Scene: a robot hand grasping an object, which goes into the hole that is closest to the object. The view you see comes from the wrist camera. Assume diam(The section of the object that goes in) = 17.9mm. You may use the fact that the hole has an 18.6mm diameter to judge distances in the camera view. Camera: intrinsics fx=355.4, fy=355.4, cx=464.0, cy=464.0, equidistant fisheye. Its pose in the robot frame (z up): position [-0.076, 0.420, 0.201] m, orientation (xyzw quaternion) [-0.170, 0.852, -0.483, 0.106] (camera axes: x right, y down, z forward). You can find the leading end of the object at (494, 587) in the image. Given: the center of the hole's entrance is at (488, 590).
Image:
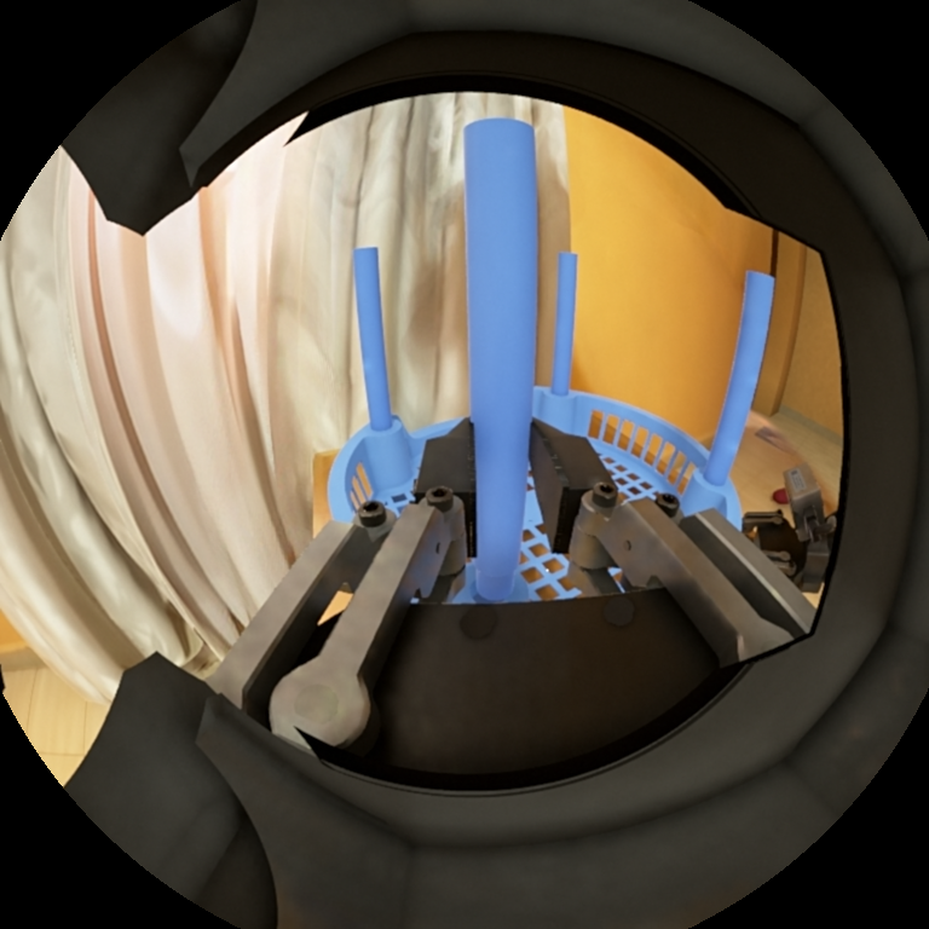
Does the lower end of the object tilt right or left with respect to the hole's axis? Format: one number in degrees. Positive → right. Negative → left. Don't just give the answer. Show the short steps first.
Lower end at (494, 587)
50 mm back along its center line: (498, 507)
If it were straight, that would be at (499, 506)
The difference has a component of 1.2 px left
At about 2.51 px/mm, that's 1.2 / 2.51 = 0.5 mm
Its top leans asin(0.5 / 50) = 1° that way, so its lower end points right
Final answer: 1
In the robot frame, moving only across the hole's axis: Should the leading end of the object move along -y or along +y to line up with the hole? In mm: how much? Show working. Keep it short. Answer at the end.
Move right ≈ -2.8 mm, along [-0.95, -0.30, 0.00]
Move farther from the camera ≈ -1.9 mm, along [0.30, -0.95, 0.00]
y: -2.8 × -0.3 + -1.9 × -0.95 = 2.6 mm
Final answer: 2.6 mm +y
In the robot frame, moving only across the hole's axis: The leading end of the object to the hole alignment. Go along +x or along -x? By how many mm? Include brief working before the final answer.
Move right ≈ -2.8 mm, along [-0.95, -0.30, 0.00]
Move farther from the camera ≈ -1.9 mm, along [0.30, -0.95, 0.00]
x: -2.8 × -0.95 + -1.9 × 0.3 = 2.1 mm
Final answer: 2.1 mm +x
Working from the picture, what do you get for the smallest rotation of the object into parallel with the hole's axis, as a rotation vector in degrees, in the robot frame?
[0, 0, 0]
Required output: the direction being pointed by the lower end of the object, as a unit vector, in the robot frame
[-0.01, -0.01, -1.00]
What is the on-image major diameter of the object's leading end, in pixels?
37
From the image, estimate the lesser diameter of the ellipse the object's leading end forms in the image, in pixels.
28
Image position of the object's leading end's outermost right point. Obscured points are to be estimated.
(513, 588)
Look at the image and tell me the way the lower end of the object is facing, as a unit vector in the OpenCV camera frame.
[0.03, 0.86, 0.51]
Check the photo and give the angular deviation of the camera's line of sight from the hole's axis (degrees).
39
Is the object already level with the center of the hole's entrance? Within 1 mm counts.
yes
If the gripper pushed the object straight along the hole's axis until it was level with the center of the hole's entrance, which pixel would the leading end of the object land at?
(494, 587)
